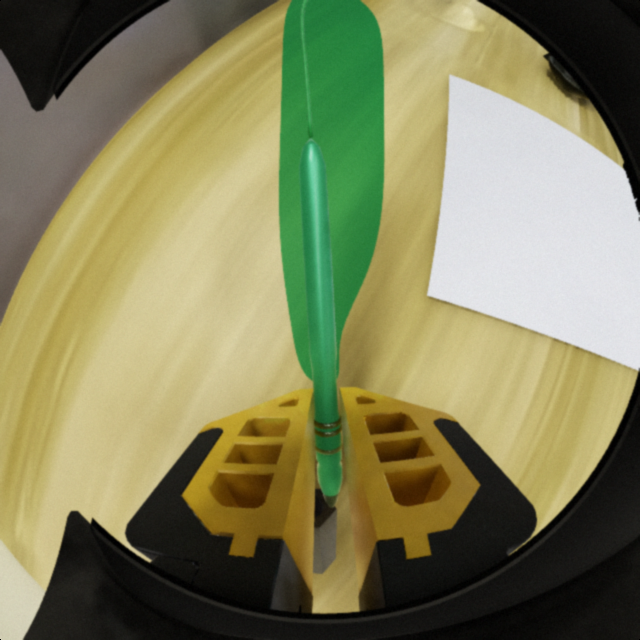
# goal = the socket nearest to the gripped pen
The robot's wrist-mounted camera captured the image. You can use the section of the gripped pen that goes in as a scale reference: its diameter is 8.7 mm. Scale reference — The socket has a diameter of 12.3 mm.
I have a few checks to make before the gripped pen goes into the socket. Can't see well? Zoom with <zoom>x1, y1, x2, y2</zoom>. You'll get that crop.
<zoom>260, 450, 380, 570</zoom>
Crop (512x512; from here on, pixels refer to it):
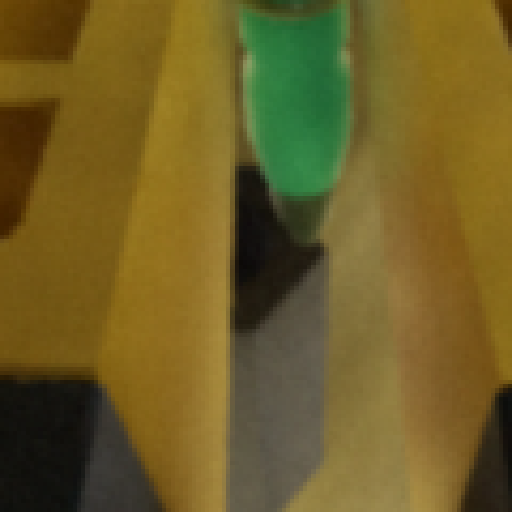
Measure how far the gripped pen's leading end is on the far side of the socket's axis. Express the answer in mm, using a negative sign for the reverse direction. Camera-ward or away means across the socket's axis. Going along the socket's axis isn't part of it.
-2.6
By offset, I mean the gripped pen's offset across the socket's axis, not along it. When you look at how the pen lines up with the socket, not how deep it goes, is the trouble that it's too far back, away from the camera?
No
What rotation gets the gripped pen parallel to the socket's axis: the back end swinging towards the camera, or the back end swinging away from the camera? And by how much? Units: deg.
Towards, 10°
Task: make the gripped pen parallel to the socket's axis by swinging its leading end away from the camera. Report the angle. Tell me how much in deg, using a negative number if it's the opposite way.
10
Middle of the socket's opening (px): (204, 241)
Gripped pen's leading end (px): (306, 240)
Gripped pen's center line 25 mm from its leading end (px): (294, 29)
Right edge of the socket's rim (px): (272, 238)
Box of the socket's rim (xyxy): [138, 190, 271, 294]
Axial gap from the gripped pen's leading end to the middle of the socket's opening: 3.2 mm
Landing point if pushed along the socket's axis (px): (306, 259)
